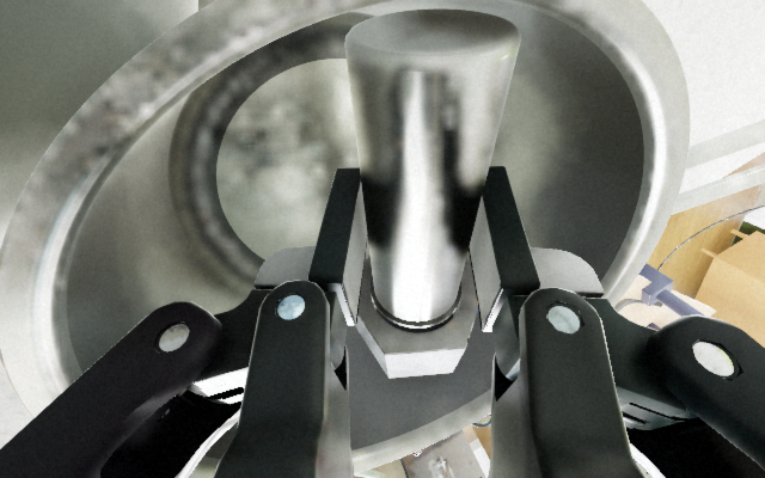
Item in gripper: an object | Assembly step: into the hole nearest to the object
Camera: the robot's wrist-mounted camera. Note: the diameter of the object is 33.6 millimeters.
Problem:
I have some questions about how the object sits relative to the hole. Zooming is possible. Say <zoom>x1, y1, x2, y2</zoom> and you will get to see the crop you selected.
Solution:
<zoom>230, 38, 670, 478</zoom>
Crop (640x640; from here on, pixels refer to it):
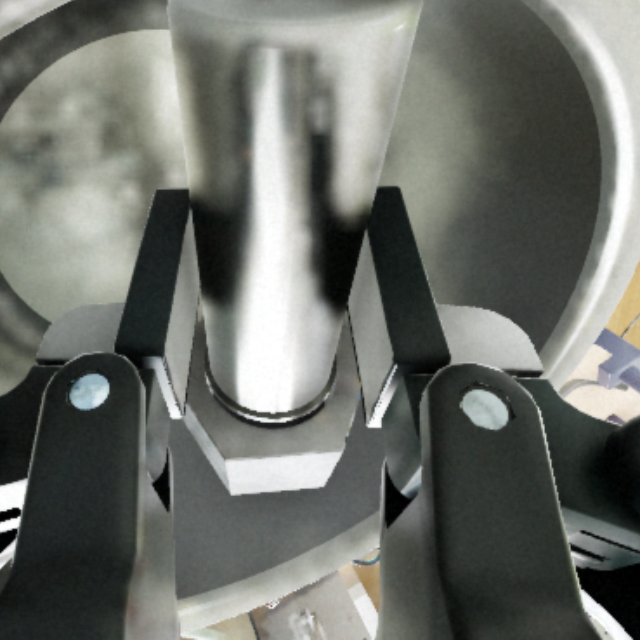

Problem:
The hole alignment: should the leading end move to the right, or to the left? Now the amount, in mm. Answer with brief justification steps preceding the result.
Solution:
Leading end at (269, 361), hole at (270, 363)
Gap along the axis ≈ 4.2 mm
Pushed straight in, it lands at (269, 368)
Its miss has a component of 1.1 px to the left
Scale that way ≈ 3.79 px/mm
Offset = 1.1 / 3.79 = 0.3 mm
So: right, 0.3 mm

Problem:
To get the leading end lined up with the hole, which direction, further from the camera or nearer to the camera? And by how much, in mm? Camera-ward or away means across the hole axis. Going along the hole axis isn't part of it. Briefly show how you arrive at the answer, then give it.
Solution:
Leading end at (269, 361), hole at (270, 363)
Gap along the axis ≈ 4.2 mm
Pushed straight in, it lands at (269, 368)
Its miss has a component of 5.2 px nearer to the camera
Scale that way ≈ 3.41 px/mm
Offset = 5.2 / 3.41 = 1.5 mm
So: further, 1.5 mm

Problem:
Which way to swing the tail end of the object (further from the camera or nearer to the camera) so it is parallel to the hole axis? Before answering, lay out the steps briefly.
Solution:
If it were straight, the object would be seen about 27° from end-on
It's seen about 33° from end-on
Its tail end leans 33 - 27 = 6° further from the camera, so its leading end points nearer to the camera
So: nearer

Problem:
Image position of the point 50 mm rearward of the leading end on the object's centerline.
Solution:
(278, 201)

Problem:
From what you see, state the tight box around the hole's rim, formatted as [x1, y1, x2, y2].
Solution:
[204, 308, 337, 429]

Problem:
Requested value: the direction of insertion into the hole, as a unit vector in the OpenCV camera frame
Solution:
[0.05, 0.59, 0.81]

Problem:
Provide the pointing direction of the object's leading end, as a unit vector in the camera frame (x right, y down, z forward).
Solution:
[0.05, 0.67, 0.74]

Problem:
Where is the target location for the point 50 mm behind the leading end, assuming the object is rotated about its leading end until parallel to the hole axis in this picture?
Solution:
(279, 222)
